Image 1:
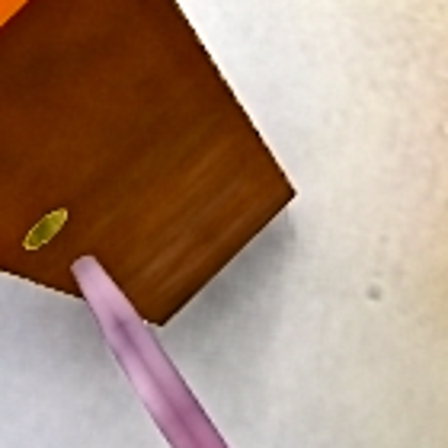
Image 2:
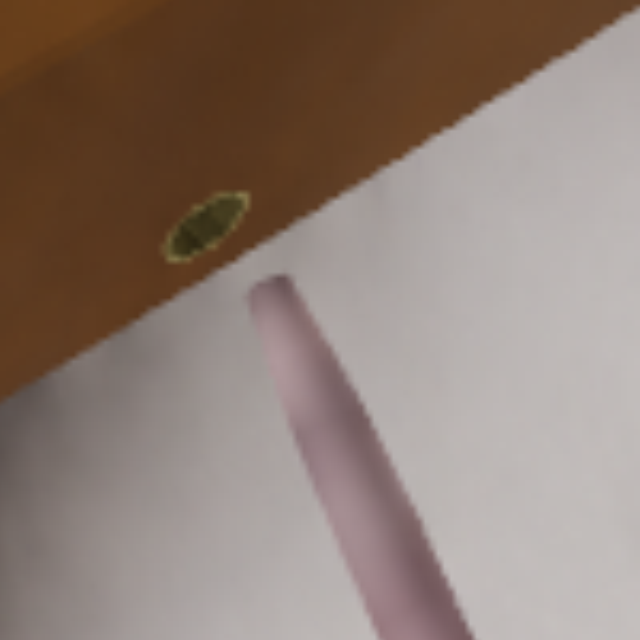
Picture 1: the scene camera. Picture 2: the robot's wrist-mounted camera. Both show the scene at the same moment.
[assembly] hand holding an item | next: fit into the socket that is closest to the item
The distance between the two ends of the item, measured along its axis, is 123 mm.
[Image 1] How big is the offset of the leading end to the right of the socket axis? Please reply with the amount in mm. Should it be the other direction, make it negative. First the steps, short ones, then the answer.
Leading end at (82, 263), socket at (45, 229)
Gap along the axis ≈ 5.0 mm
Pushed straight in, it lands at (50, 227)
Its miss has a component of 4.6 px right
Scale that way ≈ 10.19 px/mm
Offset = 4.6 / 10.19 = 0.5 mm
Answer: 0.5
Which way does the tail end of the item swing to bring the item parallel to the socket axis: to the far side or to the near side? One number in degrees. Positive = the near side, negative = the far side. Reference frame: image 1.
-11
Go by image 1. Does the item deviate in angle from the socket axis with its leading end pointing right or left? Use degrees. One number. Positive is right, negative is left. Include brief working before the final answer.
Leading end at (82, 263)
20 mm back along its center line: (188, 431)
If it were straight, that would be at (223, 415)
The difference has a component of 35.2 px left
At about 10.93 px/mm, that's 35.2 / 10.93 = 3.2 mm
Its tail end leans asin(3.2 / 20) = 9° that way, so its leading end points right
Answer: 9
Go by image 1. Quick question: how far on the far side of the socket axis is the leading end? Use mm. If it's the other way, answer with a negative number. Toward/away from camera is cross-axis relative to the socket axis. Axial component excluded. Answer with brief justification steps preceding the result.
Image 1: leading end at (82, 263), socket at (45, 229)
Image 2: leading end at (267, 286), socket at (205, 226)
Let g be the gap along the axis, d the offset away from image 1's camera, and s the offset to the right in image 1
s ≈ 0.5 mm
In image 1 it looks 4.8 mm out along the axis: 0.94 g + 0.34 d = 4.8
In image 2 it looks 0.6 mm across the axis (right is positive): 0.89 d + 0.45 s = 0.6
Solving: g = 5.0 mm, d = 0.4 mm
Answer: 0.4
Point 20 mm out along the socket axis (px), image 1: (183, 380)
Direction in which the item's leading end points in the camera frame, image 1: [-0.56, -0.69, 0.46]
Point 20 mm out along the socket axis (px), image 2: (434, 508)
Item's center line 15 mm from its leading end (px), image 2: (382, 542)
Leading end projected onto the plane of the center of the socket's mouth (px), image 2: (213, 218)
